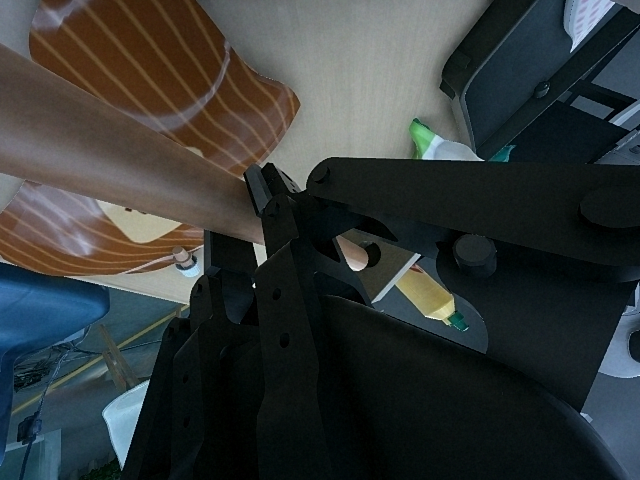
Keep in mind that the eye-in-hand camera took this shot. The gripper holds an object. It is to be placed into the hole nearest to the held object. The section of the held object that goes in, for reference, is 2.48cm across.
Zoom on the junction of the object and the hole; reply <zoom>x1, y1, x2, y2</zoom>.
<zoom>310, 200, 410, 300</zoom>
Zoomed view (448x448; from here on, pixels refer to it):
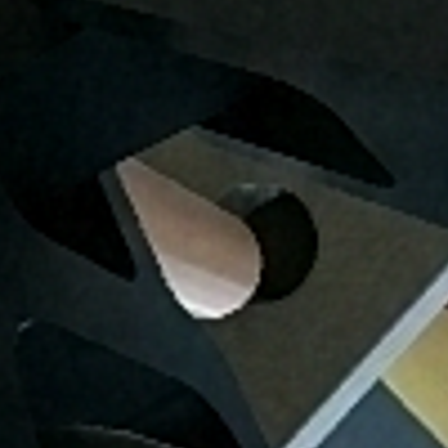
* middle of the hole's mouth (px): [257, 242]
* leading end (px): [210, 264]
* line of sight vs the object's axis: 23°
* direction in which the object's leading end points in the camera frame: [0.51, 0.23, 0.83]

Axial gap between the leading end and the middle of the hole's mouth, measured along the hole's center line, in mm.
Hard to tell from this far: roughly 12 to 37 mm. A closer look would help.
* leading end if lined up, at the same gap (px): [223, 234]
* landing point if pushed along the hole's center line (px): [245, 270]
